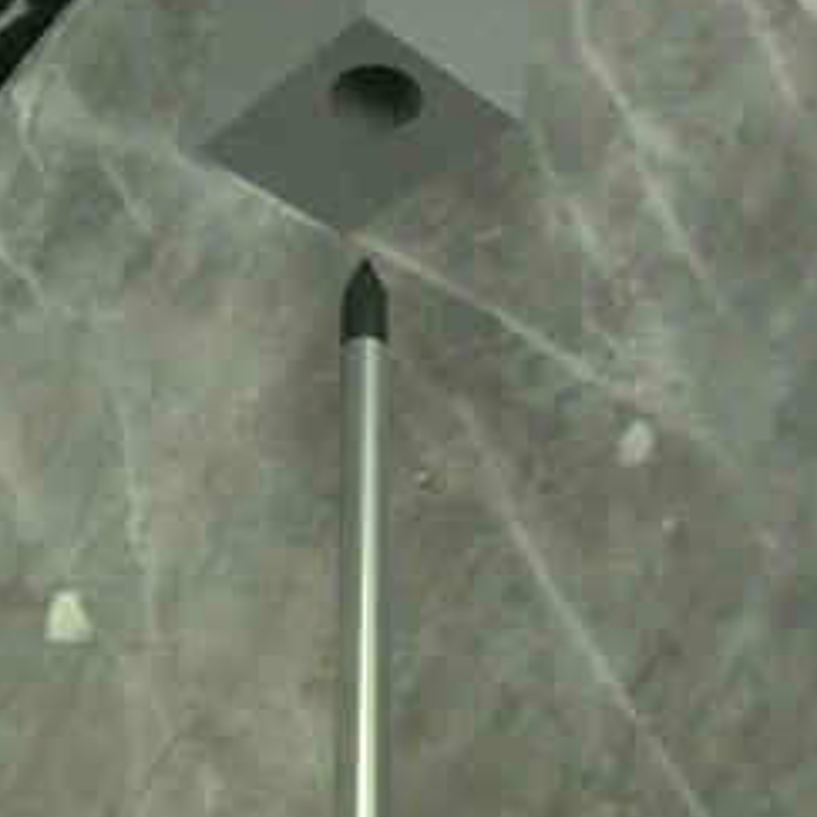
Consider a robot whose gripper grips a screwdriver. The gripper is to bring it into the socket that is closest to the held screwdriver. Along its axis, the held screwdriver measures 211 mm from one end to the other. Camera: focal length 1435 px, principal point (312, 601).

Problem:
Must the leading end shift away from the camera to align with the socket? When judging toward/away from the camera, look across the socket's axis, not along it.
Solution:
No
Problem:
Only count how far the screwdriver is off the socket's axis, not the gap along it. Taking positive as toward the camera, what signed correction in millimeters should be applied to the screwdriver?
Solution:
+7 mm
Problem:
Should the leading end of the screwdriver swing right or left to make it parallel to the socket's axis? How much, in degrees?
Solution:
Right, 4 degrees
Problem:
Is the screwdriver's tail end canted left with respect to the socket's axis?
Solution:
No
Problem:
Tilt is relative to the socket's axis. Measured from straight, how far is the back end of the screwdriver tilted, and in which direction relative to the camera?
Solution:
5°, toward the camera
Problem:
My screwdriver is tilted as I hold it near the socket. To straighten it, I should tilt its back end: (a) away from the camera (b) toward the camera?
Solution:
a
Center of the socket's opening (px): (375, 99)
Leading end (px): (365, 260)
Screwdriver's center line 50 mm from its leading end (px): (364, 623)
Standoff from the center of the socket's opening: 19 mm
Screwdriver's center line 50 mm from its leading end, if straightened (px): (329, 636)
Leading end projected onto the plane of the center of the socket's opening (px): (376, 135)
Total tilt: 6 degrees
